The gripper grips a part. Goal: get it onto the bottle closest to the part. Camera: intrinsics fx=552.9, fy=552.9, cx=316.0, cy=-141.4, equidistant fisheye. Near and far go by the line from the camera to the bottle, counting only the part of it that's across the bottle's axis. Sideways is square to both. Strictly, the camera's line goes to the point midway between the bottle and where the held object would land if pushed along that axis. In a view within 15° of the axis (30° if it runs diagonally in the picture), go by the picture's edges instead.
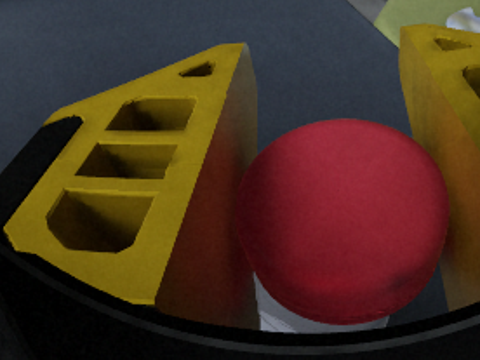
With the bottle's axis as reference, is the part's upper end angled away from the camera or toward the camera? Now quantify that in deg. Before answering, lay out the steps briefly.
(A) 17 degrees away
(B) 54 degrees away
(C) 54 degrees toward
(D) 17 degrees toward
Lower end at (345, 240)
10 mm back along its center line: (342, 215)
If it were straight, that would be at (367, 208)
The difference has a component of 14.7 px toward the camera
At about 4.84 px/mm, that's 14.7 / 4.84 = 3.0 mm
Its upper end leans asin(3.0 / 10) = 17° that way, so its lower end points away from the camera
So: D
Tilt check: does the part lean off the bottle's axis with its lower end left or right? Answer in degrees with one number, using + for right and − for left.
14
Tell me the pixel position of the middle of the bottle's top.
(331, 259)
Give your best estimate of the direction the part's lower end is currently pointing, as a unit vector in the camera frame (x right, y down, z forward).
[0.07, 0.89, 0.44]
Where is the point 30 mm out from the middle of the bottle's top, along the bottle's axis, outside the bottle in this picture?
(400, 158)
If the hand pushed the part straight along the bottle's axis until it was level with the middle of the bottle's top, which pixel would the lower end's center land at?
(331, 259)
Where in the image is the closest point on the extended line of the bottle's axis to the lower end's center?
(345, 240)
